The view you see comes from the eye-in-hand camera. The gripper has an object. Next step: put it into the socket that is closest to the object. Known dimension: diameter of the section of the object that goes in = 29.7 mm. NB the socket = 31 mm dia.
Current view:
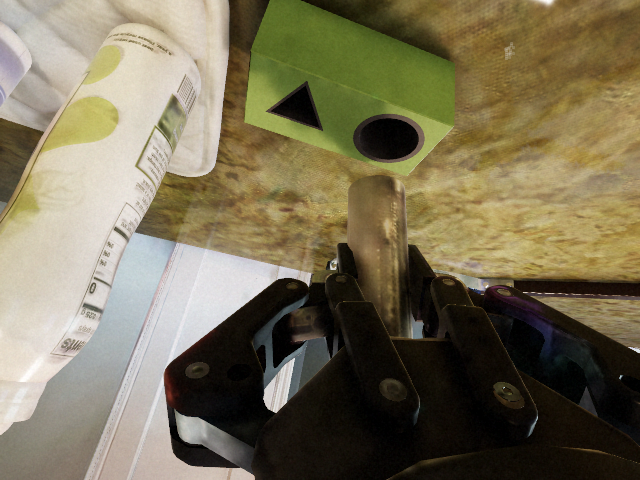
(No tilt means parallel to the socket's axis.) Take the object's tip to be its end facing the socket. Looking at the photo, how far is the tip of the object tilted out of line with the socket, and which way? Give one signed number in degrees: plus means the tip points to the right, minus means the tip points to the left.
-7°

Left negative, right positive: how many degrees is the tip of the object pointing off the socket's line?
-7°

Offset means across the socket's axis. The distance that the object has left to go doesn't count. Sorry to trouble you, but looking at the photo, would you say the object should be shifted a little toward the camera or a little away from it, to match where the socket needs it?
toward

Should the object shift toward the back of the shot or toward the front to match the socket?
Toward the front

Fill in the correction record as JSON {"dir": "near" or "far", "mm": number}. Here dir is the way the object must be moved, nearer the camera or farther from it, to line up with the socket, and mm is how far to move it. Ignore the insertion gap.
{"dir": "near", "mm": 12.4}

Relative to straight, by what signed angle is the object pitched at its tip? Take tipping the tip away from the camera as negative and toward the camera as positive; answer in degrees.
+4°

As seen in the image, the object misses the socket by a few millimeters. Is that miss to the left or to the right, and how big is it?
To the left, 3.1 mm

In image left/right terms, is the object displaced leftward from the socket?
Yes

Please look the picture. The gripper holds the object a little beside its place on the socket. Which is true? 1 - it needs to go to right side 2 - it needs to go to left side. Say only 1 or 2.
1
